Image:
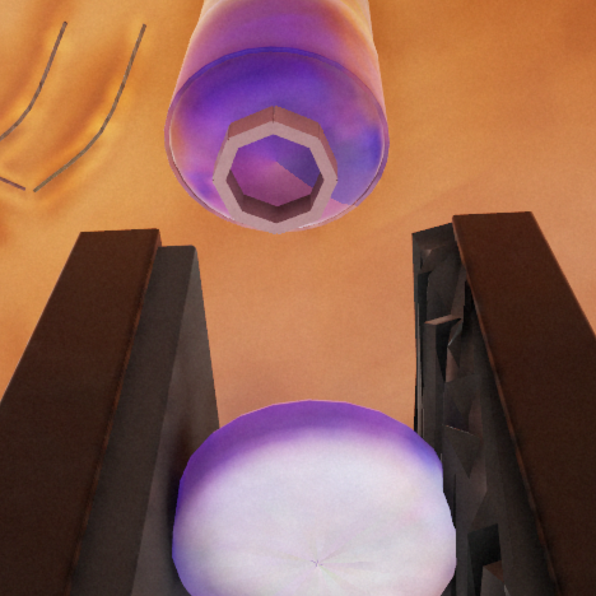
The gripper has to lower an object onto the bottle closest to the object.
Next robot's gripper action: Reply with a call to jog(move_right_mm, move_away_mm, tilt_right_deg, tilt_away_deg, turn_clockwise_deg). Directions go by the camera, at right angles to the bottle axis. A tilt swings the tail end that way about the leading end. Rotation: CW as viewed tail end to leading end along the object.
jog(-4.2, 5.0, 0, 6, 0)
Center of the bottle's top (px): (274, 180)
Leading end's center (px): (314, 490)
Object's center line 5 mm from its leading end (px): (315, 541)
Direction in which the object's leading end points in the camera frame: [-0.03, -0.57, 0.82]
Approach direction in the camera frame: [-0.01, -0.65, 0.76]
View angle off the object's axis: 39 degrees

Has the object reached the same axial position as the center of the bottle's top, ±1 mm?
No
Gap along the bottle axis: 52 mm
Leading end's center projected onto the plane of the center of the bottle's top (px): (315, 139)
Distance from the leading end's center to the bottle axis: 7 mm
